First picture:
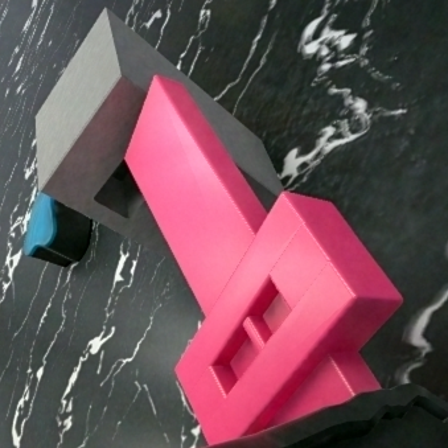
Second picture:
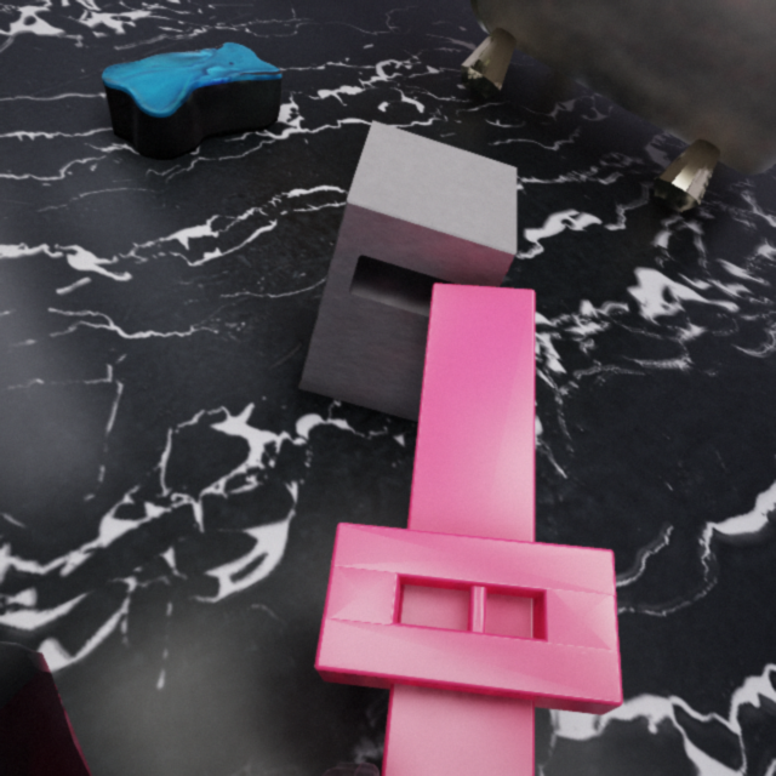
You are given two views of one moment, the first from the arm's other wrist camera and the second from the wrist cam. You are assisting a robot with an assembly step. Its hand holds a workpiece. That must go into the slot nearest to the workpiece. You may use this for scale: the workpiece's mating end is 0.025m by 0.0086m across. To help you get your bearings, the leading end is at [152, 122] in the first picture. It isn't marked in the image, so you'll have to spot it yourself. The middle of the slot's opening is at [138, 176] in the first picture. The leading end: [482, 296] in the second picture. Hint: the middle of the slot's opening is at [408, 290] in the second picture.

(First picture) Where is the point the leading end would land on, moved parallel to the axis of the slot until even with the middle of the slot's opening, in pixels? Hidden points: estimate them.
[150, 114]
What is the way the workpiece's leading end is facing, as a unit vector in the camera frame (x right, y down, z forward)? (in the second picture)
[0.12, -0.84, 0.52]
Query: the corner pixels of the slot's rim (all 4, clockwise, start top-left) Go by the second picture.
[359, 254], [470, 288], [453, 324], [348, 292]
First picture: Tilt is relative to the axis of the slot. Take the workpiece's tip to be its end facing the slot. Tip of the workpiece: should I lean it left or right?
Right.
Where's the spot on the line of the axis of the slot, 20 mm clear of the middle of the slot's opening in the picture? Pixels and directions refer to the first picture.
[147, 217]
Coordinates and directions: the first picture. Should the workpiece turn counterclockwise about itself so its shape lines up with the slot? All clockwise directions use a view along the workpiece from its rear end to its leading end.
No
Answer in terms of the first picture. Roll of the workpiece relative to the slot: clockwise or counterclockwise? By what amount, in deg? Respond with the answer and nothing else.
15.7° counterclockwise
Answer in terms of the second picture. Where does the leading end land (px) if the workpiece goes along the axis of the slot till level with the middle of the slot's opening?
[483, 286]
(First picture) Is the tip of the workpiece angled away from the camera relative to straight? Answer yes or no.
no
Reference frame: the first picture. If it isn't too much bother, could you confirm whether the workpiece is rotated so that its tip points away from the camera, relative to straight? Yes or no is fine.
No
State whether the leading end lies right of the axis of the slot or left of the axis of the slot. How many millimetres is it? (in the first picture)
7 mm right
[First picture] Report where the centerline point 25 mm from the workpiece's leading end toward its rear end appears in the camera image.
[185, 179]
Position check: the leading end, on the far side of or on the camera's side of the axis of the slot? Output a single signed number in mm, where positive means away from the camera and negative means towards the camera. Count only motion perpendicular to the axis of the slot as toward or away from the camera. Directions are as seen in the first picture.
-18
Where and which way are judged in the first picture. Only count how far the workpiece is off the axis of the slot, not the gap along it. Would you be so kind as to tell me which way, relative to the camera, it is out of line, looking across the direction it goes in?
Toward the camera
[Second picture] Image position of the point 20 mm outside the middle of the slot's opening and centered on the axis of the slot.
[399, 342]
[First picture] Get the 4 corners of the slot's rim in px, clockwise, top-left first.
[149, 125], [185, 151], [128, 219], [92, 199]
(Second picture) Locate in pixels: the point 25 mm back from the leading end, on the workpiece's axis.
[477, 379]
